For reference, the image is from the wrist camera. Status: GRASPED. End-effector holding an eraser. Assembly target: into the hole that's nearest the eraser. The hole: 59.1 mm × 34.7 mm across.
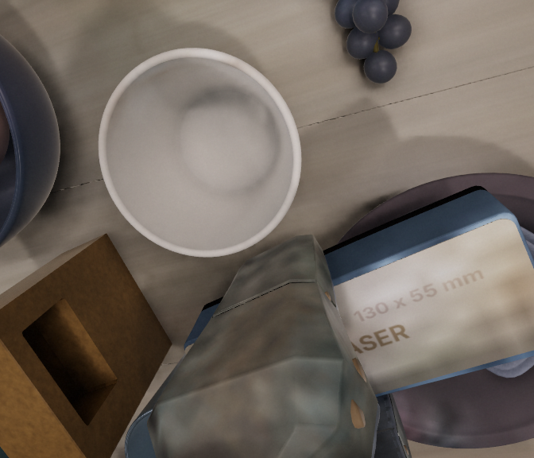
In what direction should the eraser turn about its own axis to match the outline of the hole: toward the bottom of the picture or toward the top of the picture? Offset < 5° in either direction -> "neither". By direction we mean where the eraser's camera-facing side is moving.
neither
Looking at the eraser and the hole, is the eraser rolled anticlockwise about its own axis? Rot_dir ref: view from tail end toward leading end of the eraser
yes
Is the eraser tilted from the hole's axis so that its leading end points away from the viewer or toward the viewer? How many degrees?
6° away
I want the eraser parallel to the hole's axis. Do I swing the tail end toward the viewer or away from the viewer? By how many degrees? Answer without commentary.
6° away
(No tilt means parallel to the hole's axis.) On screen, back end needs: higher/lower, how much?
Lower, 3°
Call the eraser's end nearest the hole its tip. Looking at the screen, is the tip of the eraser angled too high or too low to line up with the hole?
Too low
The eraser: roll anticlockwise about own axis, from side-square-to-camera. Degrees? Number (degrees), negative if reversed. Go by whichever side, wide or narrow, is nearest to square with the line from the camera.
34
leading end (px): (222, 368)
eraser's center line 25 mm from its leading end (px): (268, 352)
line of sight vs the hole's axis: 47°
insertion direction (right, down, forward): [-0.89, 0.36, 0.26]
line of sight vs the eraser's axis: 58°
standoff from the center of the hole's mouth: 79 mm
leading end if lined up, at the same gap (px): (203, 313)
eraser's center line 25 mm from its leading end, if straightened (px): (270, 353)
